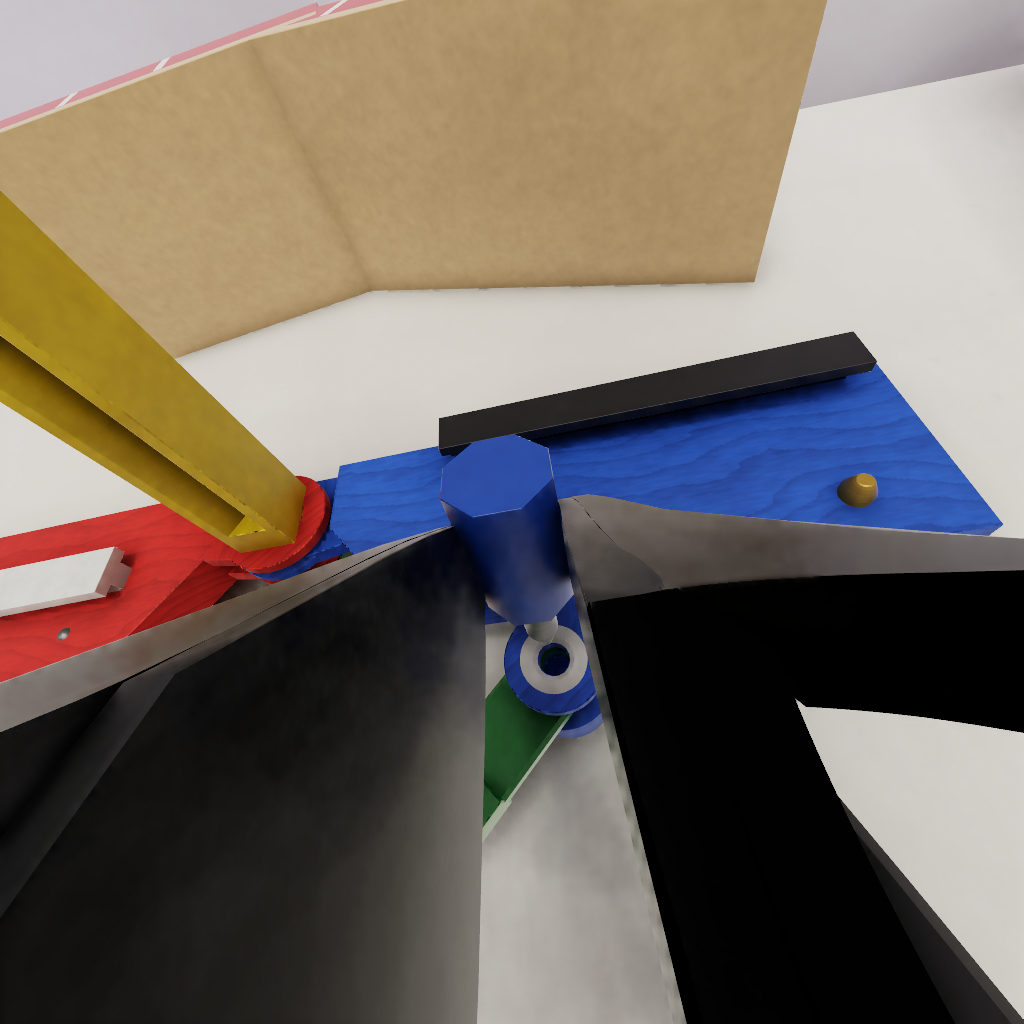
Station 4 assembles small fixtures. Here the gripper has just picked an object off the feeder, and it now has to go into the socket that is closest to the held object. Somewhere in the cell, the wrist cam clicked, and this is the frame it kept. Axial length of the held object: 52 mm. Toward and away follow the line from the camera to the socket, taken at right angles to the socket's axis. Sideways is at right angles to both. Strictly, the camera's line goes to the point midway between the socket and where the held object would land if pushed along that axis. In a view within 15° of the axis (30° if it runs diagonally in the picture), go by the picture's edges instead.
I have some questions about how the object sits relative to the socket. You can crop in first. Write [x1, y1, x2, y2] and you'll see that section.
[490, 550, 630, 690]
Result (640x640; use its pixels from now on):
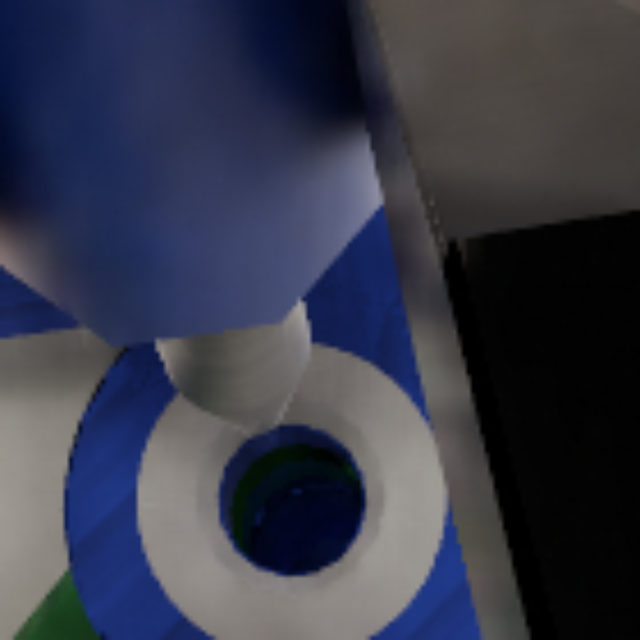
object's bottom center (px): (257, 413)
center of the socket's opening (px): (289, 494)
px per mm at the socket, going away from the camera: 19.7
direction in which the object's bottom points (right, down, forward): [0.19, 0.66, 0.72]
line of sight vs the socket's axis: 16°
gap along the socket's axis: 6.8 mm
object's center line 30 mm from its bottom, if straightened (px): (145, 185)

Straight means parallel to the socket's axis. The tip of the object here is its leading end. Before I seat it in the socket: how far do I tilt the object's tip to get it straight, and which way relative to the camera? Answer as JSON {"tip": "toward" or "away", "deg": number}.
{"tip": "away", "deg": 9}

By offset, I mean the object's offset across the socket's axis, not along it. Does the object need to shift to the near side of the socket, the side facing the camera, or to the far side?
near

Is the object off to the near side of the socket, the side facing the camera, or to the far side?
far
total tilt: 10°
